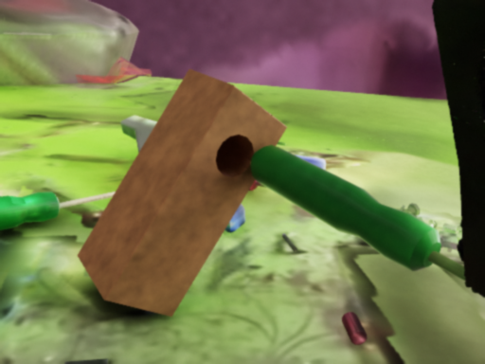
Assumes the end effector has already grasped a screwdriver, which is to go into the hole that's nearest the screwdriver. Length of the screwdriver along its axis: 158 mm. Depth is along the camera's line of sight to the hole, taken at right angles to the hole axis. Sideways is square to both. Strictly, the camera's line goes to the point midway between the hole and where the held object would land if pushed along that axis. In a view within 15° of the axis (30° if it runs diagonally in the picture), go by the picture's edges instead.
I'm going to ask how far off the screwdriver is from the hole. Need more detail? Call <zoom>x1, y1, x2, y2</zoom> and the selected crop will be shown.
<zoom>190, 80, 380, 270</zoom>
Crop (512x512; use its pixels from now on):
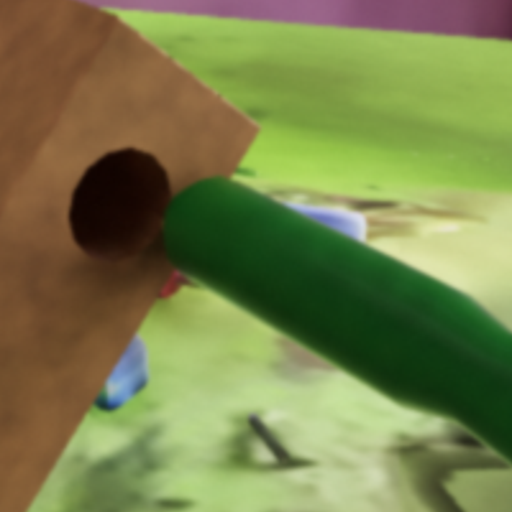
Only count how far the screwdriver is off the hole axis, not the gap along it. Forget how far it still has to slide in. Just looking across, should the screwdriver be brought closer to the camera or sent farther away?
closer
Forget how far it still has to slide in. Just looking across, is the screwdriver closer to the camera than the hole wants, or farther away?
farther away
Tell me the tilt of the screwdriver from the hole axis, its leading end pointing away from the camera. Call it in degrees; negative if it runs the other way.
-1
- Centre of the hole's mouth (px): (121, 205)
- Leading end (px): (187, 216)
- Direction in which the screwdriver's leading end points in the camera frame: [-0.57, -0.36, 0.74]
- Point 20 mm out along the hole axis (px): (198, 250)
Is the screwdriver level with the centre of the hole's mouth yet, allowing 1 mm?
Yes
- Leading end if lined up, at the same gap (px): (123, 206)
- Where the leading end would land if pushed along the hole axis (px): (185, 215)
